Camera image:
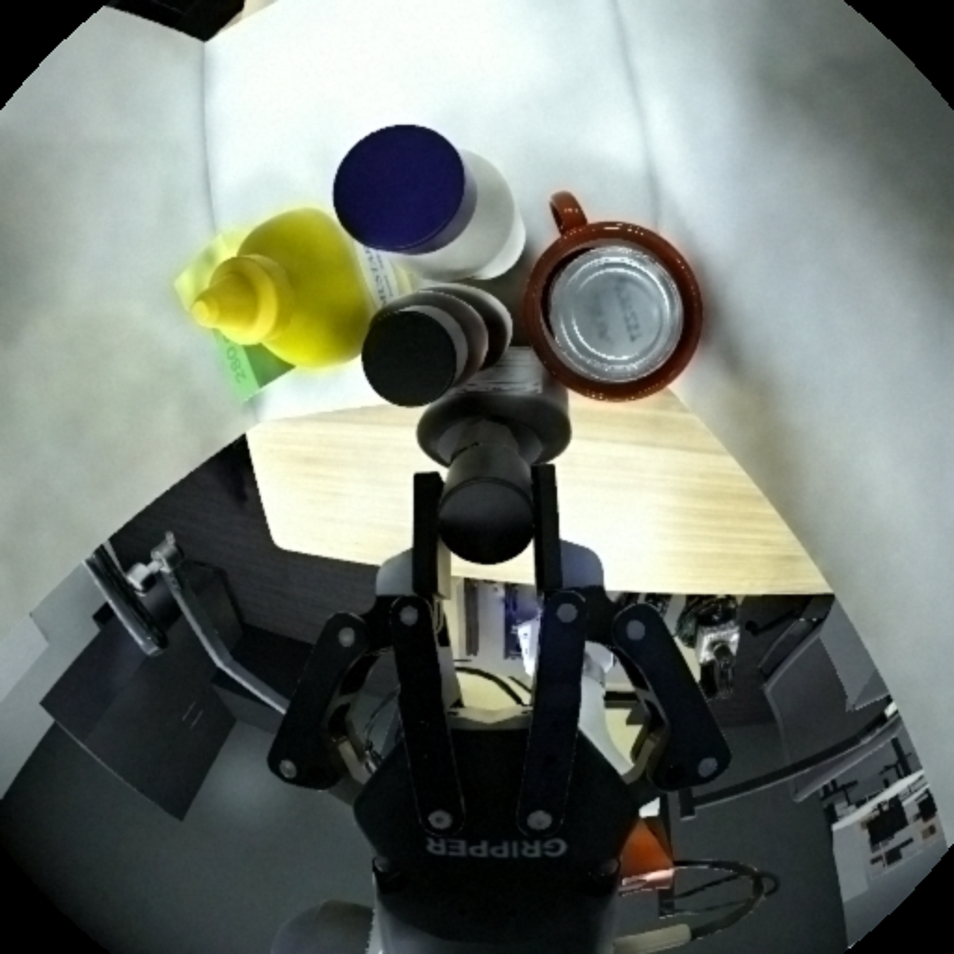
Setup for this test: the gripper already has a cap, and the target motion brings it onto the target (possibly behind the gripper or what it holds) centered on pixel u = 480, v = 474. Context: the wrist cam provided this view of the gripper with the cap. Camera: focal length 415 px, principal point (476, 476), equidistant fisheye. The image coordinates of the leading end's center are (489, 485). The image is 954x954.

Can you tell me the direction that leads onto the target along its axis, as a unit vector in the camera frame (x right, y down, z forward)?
[0.15, -0.46, 0.87]

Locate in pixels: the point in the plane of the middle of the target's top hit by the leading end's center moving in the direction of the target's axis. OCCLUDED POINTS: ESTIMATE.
(491, 476)

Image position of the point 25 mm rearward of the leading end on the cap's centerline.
(486, 521)

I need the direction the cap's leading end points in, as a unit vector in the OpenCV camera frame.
[0.06, -0.40, 0.91]

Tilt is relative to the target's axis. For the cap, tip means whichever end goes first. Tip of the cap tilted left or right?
Left

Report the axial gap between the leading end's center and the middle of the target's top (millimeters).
6.7 mm

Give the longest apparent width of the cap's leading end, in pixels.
86 px

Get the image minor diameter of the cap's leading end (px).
80 px

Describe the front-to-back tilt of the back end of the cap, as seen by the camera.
Leaning toward the camera

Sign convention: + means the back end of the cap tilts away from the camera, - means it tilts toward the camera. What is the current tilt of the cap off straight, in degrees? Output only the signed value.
-5

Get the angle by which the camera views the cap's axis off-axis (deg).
25°
